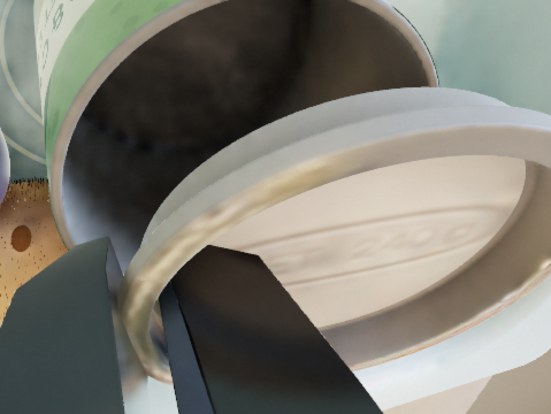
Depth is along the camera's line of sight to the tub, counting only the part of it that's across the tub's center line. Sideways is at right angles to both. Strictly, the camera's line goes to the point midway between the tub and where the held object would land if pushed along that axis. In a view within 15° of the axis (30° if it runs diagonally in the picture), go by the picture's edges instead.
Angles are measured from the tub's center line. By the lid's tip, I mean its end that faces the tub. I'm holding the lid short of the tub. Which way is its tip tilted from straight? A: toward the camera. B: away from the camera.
A
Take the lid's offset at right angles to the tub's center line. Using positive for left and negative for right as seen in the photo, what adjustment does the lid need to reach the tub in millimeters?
+6.0 mm
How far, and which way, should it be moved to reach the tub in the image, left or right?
6.0 mm left
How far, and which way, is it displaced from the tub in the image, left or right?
6.0 mm right
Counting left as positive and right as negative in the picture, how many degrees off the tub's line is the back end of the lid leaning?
7.9°
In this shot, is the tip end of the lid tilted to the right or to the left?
It's tilted to the right.
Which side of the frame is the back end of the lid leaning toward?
Left
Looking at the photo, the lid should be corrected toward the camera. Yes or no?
Yes
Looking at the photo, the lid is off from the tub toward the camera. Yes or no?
No
